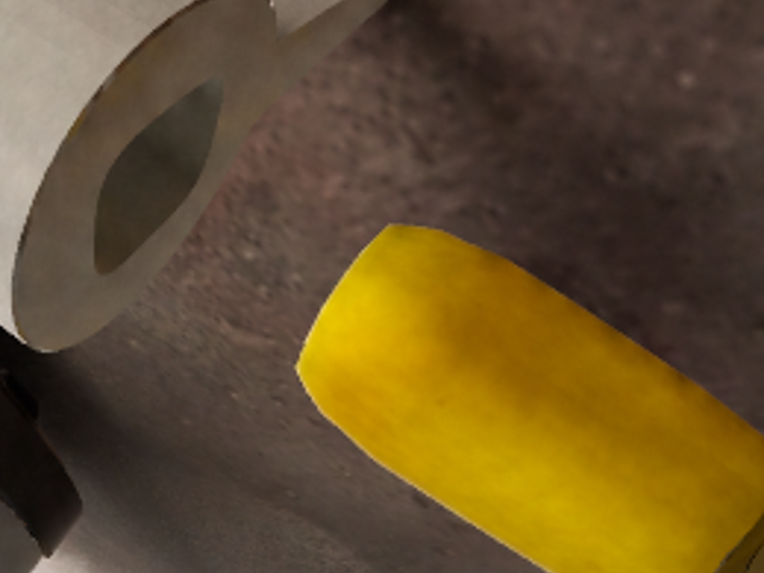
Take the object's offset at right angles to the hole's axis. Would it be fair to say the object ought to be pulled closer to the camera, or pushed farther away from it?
pushed
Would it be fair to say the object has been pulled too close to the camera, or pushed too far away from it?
pulled
